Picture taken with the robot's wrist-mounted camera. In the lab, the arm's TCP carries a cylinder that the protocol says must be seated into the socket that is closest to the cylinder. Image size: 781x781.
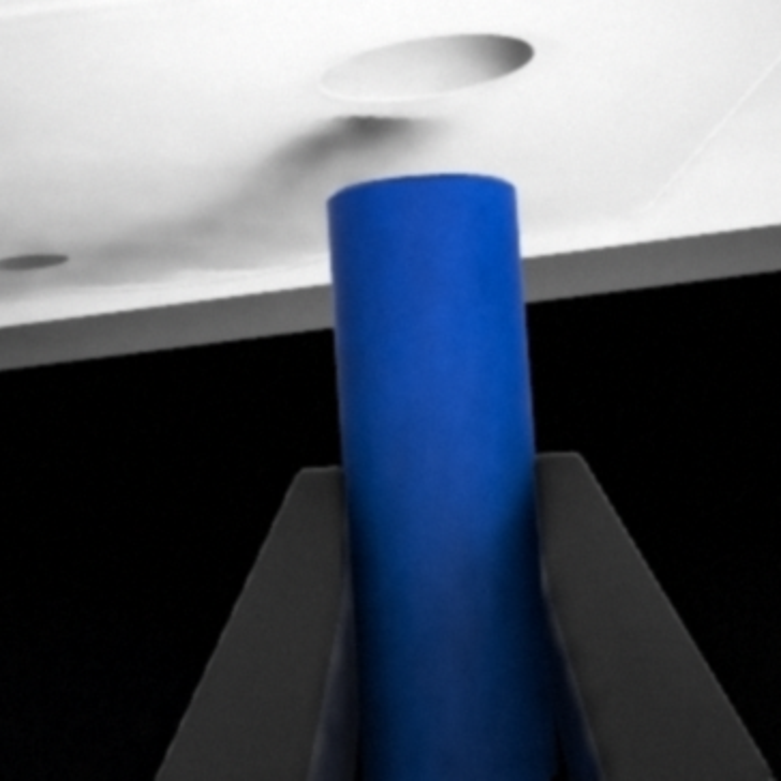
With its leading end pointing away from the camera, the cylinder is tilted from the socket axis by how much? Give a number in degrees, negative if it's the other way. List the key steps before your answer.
If it were straight, the cylinder would be seen about 79° from end-on
It's seen about 80° from end-on
Its tail end leans 80 - 79 = 1° farther from the camera, so its leading end points closer to the camera
Answer: -1
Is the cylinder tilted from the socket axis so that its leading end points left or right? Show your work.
Leading end at (420, 190)
30 mm back along its center line: (444, 544)
If it were straight, that would be at (469, 542)
The difference has a component of 25.6 px left
At about 11.98 px/mm, that's 25.6 / 11.98 = 2.1 mm
Its tail end leans asin(2.1 / 30) = 4° that way, so its leading end points right
Answer: right
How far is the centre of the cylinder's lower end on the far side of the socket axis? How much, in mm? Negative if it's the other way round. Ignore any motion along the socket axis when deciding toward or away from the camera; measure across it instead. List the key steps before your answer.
Leading end at (420, 190), socket at (426, 70)
Gap along the axis ≈ 7.1 mm
Pushed straight in, it lands at (409, 109)
Its miss has a component of 35.9 px farther from the camera
Scale that way ≈ 3.17 px/mm
Offset = 35.9 / 3.17 = 11.3 mm
Answer: 11.3
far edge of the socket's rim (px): (429, 97)
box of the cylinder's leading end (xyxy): [326, 172, 515, 207]
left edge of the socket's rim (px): (320, 86)
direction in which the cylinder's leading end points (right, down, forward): [-0.06, -1.00, 0.07]
